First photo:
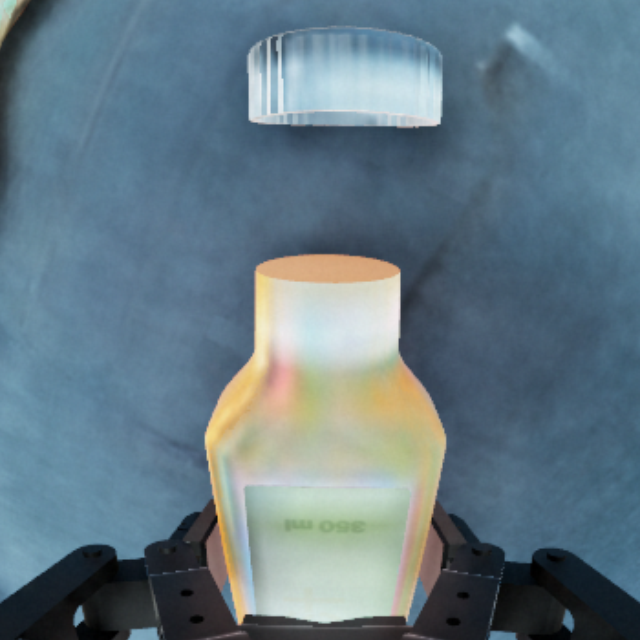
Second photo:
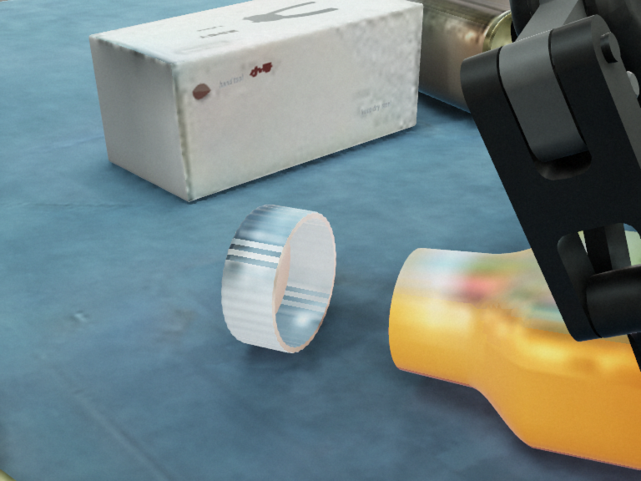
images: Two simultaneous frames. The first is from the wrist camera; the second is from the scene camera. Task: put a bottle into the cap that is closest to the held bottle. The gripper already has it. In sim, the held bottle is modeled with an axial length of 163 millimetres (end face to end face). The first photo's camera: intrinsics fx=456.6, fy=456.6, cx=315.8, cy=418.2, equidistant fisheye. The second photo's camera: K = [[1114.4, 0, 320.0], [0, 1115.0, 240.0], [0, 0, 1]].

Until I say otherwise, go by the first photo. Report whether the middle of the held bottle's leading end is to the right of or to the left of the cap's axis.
left
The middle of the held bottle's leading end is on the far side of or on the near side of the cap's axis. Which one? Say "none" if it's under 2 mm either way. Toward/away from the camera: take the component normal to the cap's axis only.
none
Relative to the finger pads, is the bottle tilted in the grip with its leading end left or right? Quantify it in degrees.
right, 0.3°
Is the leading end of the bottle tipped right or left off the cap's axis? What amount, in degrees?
right, 0.3°
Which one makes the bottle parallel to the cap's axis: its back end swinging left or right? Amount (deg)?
right, 0.3°
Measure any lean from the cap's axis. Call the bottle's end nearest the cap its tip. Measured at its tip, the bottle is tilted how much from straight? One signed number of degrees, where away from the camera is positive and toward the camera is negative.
+2.3°
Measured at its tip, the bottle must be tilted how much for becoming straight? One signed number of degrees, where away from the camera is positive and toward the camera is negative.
-2.3°
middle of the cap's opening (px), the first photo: (345, 119)
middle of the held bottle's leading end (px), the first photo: (327, 266)
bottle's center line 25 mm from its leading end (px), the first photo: (326, 365)
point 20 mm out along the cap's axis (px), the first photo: (344, 206)
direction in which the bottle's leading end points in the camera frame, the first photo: [0.00, -0.86, -0.51]
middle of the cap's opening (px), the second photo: (305, 282)
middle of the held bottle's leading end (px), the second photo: (413, 309)
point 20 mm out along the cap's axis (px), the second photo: (370, 295)
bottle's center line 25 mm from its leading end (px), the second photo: (503, 323)
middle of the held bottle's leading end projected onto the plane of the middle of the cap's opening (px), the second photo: (299, 287)
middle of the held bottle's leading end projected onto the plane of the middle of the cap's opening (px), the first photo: (328, 119)
